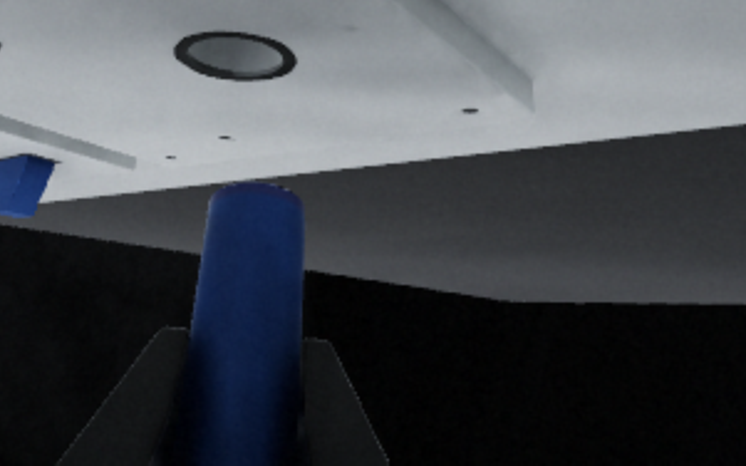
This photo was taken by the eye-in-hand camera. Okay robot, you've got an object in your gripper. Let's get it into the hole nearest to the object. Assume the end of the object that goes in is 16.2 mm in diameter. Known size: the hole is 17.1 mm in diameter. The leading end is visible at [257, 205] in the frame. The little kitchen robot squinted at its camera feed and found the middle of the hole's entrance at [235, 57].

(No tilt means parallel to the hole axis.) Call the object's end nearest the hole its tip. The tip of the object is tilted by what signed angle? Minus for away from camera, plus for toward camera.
-19°
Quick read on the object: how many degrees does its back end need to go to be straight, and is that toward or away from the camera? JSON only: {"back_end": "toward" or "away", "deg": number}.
{"back_end": "away", "deg": 19}
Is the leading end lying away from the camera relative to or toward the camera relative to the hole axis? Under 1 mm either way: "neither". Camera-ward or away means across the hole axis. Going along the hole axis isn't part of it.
away
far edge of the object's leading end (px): [254, 228]
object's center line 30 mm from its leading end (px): [240, 399]
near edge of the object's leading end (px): [261, 180]
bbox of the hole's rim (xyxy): [187, 37, 283, 75]
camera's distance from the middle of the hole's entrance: 11.6 cm
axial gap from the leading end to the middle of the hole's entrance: 25 mm
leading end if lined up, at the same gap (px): [220, 199]
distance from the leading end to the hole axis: 7 mm
